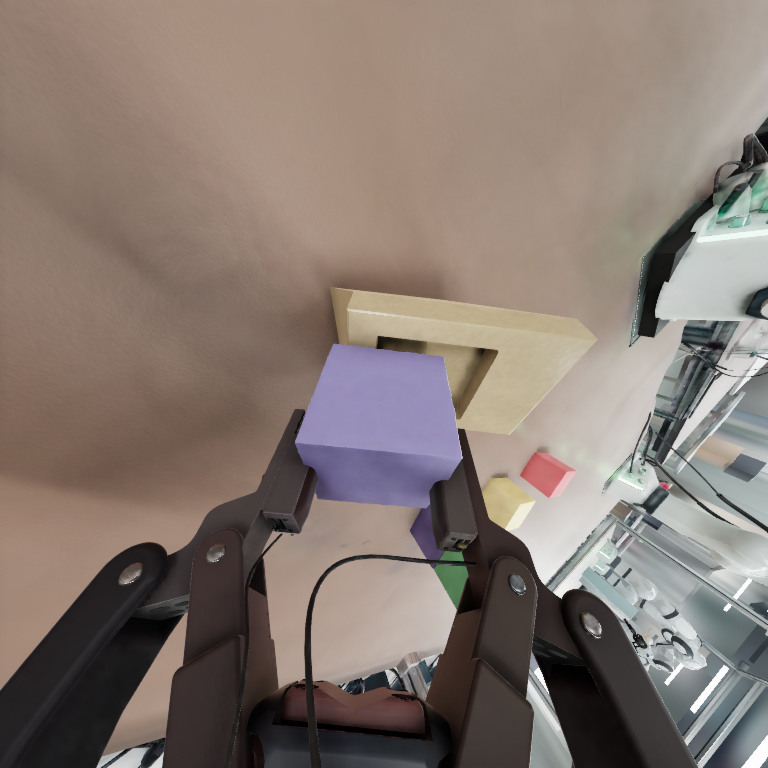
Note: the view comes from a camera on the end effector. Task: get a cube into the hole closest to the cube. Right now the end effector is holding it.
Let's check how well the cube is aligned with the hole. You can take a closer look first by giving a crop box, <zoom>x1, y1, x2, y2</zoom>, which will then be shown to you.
<zoom>190, 230, 540, 580</zoom>
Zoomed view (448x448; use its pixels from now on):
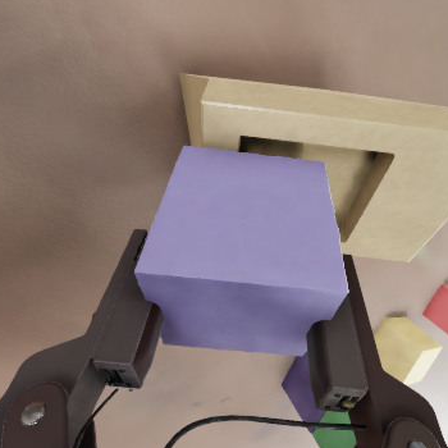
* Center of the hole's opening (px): (301, 197)
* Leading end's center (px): (248, 199)
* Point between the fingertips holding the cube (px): (243, 248)
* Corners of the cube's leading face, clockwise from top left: (182, 143), (326, 160), (297, 241), (190, 229)
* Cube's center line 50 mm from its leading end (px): (238, 298)
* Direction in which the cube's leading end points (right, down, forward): [0.07, -0.71, 0.70]
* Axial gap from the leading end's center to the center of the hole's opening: 2 mm
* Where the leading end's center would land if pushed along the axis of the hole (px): (249, 197)
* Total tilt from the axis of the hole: 0°
